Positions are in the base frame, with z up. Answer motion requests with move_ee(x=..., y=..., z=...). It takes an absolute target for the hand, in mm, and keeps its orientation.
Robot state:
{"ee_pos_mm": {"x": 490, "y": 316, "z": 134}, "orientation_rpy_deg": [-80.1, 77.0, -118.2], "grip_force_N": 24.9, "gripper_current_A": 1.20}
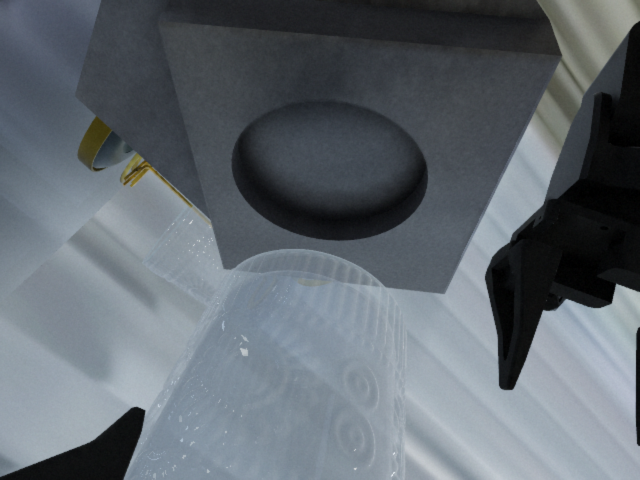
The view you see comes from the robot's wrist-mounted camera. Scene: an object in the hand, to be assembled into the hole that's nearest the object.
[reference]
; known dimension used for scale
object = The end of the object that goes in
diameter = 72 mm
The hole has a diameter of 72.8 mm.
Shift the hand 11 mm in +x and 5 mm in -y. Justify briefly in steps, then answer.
Now at {"x": 490, "y": 316, "z": 134}
Move by {"x": 11, "y": -5, "z": 0}
x: 490 + 11 = 501
y: 316 - 5 = 311
z: 134 + 0 = 134
Final answer: move_ee(x=501, y=311, z=134)
